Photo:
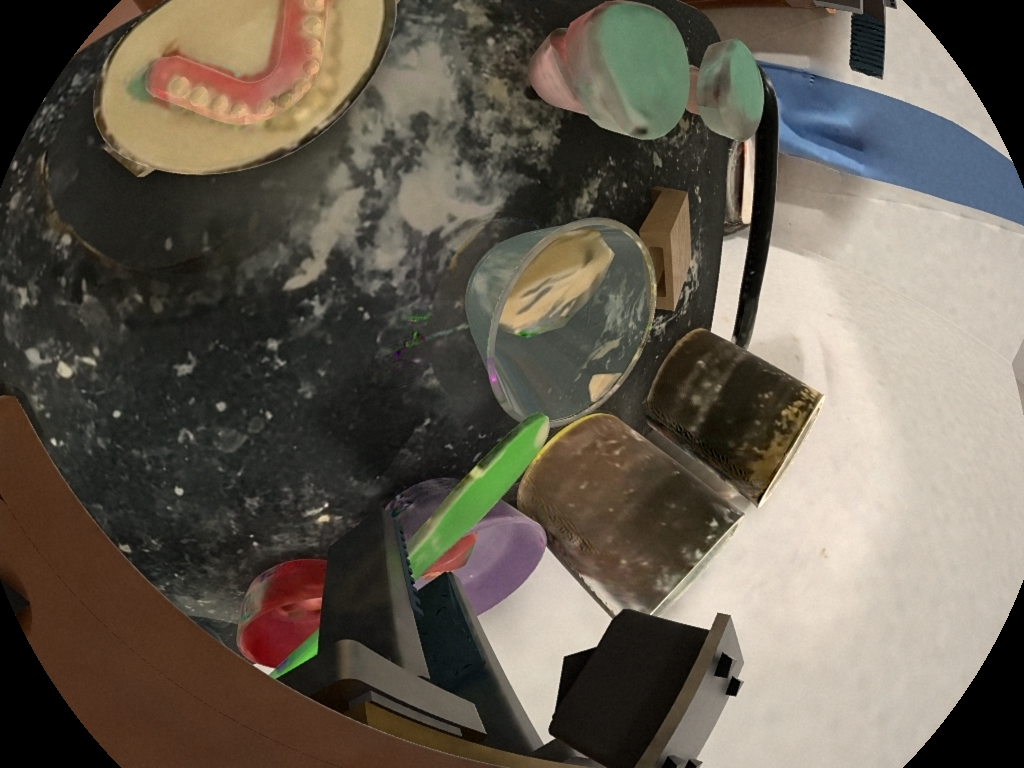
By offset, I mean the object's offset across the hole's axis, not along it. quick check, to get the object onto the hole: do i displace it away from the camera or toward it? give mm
away from the camera, 1.8 mm

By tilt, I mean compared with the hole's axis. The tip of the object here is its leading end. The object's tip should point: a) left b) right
a

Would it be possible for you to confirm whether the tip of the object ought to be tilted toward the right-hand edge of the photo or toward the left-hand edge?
It ought to be tilted toward the left-hand edge.

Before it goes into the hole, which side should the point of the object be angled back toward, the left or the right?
It should be angled back toward the left.

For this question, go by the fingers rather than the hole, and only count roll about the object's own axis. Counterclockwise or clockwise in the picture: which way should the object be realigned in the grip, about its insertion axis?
counterclockwise

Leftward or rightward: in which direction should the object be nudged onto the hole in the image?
Rightward

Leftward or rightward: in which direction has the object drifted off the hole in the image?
Leftward

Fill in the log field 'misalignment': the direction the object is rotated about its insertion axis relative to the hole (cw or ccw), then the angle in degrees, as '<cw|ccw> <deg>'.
cw 12

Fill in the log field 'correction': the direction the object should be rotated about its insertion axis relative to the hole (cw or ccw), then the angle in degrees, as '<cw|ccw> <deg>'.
ccw 12

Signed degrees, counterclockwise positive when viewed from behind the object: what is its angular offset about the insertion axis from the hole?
-12
